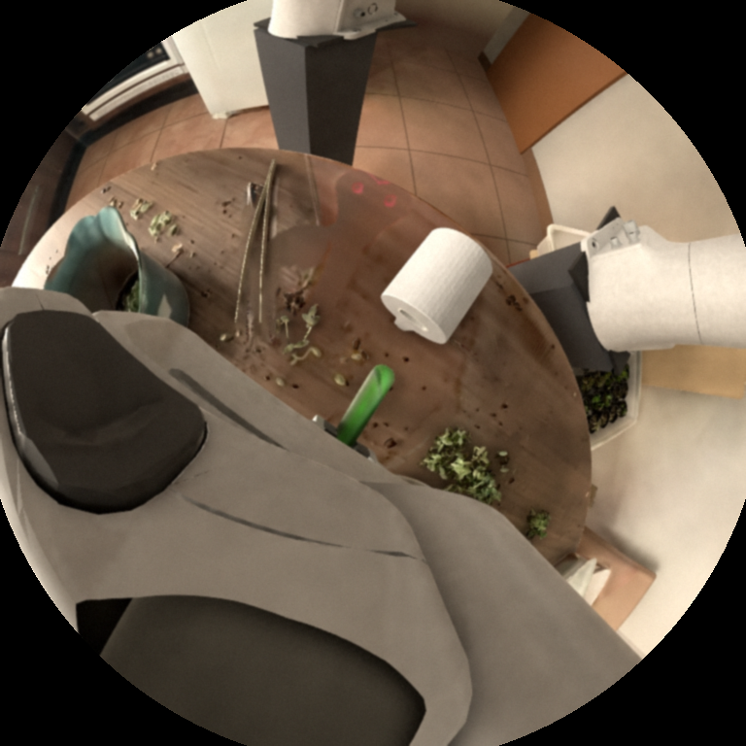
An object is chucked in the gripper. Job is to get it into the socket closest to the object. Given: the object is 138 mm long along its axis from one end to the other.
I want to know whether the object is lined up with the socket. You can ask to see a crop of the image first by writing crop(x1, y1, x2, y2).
crop(270, 270, 480, 480)
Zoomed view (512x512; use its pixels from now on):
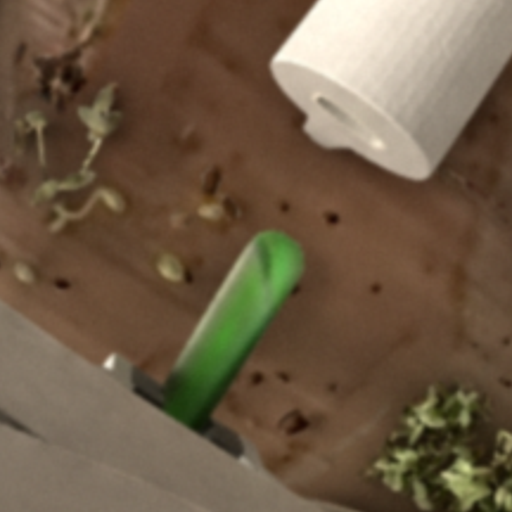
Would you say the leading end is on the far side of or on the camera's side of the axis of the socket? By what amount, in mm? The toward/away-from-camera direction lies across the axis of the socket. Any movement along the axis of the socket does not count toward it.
Hard to tell from this view: somewhere between 11.0 mm to the camera's side and 0.0 mm. I'd look again from closer, or from another side.
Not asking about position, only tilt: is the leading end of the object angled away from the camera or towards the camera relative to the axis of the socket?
Away
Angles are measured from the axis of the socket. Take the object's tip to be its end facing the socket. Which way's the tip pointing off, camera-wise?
Away from the camera.
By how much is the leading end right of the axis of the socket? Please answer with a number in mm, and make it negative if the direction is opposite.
+5.0
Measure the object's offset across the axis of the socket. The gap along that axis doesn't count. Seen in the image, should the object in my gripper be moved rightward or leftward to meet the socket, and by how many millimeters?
Leftward, 5.0 mm
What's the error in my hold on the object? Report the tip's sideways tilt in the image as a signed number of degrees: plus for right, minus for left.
-3°
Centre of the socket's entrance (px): (348, 121)
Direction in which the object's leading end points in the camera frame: [0.54, -0.83, 0.15]
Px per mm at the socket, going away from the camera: 0.9
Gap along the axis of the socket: 33.9 mm
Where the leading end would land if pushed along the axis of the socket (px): (365, 131)
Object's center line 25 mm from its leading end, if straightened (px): (230, 318)
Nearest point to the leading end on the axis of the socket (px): (272, 226)
